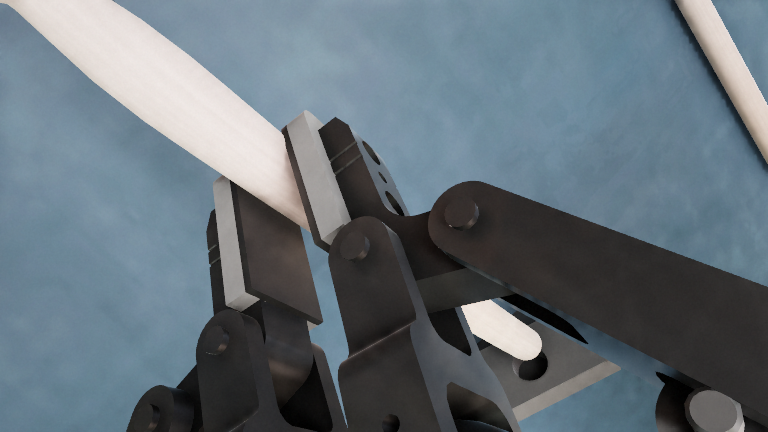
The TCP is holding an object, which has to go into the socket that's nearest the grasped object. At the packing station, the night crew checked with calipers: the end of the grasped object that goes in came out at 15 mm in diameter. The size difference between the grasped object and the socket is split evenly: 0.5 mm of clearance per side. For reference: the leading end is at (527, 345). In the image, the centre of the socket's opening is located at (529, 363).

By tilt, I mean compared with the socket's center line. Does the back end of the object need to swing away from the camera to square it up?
Yes
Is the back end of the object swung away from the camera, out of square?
No
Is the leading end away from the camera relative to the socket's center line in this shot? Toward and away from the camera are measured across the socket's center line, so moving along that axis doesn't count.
Yes
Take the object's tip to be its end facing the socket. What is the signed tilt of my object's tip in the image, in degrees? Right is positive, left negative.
10°
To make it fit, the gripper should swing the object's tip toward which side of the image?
Left
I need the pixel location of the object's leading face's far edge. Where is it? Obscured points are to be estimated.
(519, 333)
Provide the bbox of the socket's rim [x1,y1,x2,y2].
[512, 346, 547, 380]
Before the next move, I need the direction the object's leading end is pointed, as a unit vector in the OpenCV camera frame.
[0.54, 0.42, 0.73]
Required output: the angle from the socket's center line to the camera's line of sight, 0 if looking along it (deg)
24
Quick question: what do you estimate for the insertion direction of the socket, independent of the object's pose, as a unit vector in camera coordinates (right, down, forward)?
[0.43, 0.57, 0.70]
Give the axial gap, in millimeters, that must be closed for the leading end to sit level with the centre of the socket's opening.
2.5 mm
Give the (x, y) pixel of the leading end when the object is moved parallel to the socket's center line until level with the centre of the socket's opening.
(528, 347)
